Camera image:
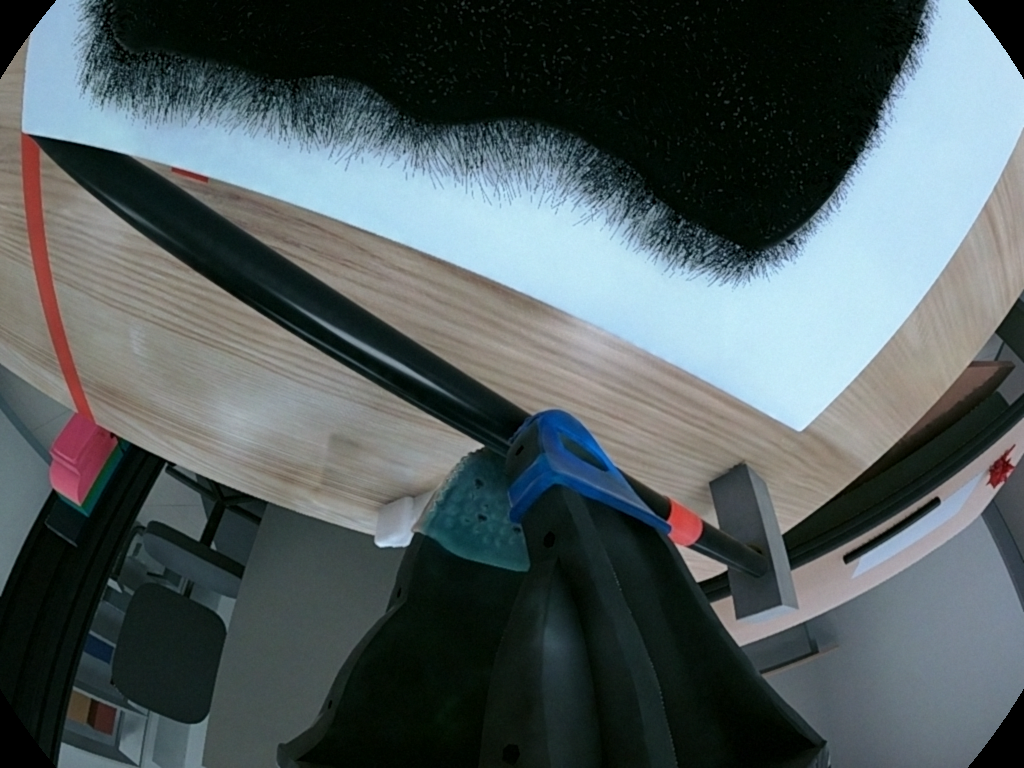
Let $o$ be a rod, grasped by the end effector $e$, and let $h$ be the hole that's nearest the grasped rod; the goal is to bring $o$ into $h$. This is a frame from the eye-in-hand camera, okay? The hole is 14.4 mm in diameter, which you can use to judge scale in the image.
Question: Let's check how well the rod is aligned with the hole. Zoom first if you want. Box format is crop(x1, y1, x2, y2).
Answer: crop(710, 530, 810, 630)
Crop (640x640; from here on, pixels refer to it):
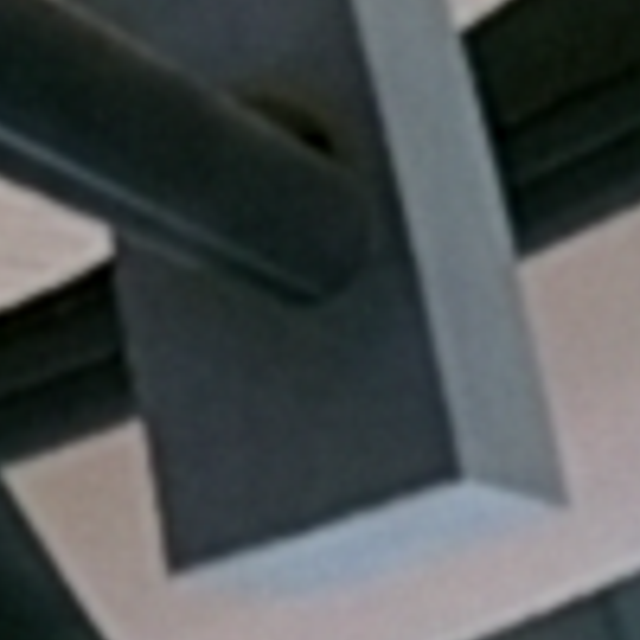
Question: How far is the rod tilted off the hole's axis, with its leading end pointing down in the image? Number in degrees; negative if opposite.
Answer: 0.7
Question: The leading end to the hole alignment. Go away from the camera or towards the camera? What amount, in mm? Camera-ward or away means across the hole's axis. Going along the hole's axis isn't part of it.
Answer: 9.0 mm away
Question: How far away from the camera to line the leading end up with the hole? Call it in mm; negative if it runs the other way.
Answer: 9.0
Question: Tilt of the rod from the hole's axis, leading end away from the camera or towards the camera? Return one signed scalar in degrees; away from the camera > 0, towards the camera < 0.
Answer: -0.2
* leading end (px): (314, 238)
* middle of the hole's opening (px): (253, 182)
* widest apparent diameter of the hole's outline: 184 px
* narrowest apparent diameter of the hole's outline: 154 px
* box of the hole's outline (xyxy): [172, 95, 335, 270]
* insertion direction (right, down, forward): [0.76, 0.48, 0.44]
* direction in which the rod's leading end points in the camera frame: [0.75, 0.49, 0.44]
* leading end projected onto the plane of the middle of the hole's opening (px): (330, 246)
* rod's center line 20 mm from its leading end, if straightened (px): (227, 197)
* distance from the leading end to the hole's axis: 9.2 mm
